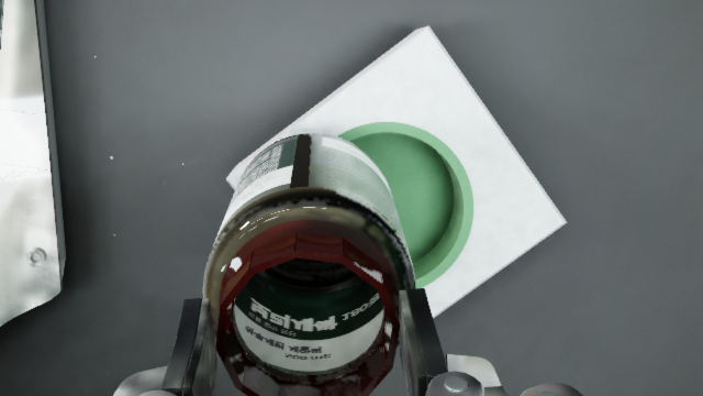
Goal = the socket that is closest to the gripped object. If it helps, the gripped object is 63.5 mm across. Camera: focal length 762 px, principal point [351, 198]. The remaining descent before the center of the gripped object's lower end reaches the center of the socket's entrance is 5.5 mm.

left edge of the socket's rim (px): [306, 211]
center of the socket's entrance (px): [385, 210]
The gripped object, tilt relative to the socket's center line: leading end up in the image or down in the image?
up
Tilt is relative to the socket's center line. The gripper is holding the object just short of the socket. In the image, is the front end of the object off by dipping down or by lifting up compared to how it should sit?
up
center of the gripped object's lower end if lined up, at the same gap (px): [386, 213]
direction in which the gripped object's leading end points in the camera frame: [-0.03, -0.29, 0.96]
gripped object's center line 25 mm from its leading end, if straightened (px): [313, 221]
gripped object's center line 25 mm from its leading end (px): [312, 228]
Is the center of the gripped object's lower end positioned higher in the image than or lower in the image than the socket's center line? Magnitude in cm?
0.25 cm higher
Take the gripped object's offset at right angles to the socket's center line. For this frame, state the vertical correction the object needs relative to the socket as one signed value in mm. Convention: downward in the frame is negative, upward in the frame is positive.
-2.5 mm
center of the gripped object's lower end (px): [313, 207]
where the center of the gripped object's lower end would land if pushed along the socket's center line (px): [313, 205]
